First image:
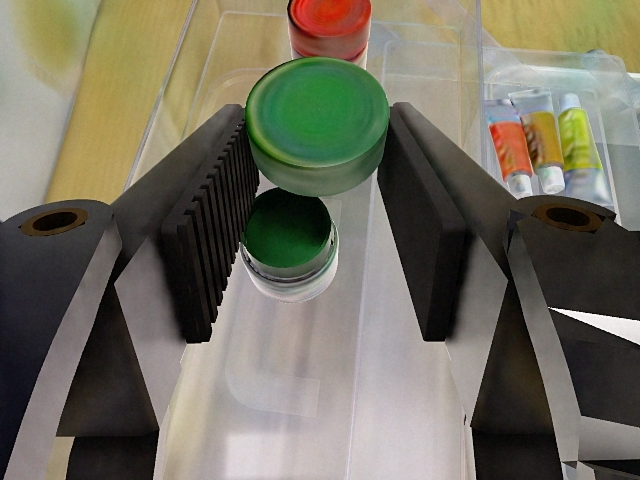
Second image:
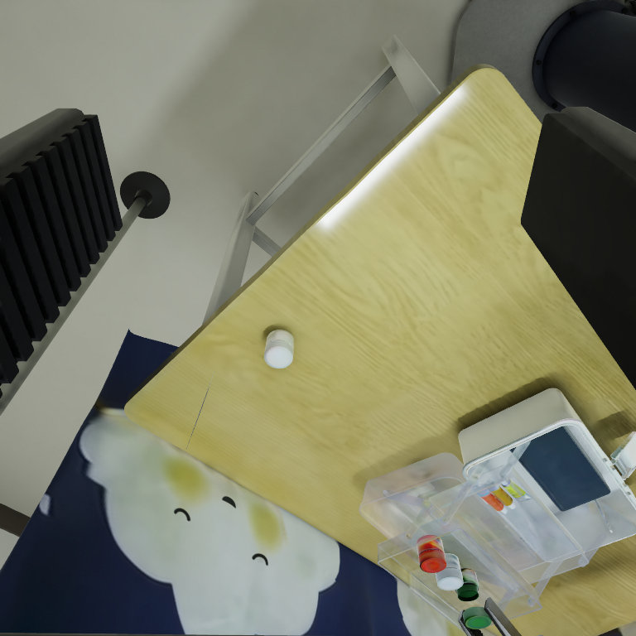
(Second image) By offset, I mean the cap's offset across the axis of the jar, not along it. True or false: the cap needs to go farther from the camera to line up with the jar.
True

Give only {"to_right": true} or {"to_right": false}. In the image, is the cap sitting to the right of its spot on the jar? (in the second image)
{"to_right": true}

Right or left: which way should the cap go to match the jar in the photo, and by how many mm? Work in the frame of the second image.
Left, 4.8 mm

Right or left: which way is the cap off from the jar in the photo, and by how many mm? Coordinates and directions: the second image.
Right, 4.8 mm
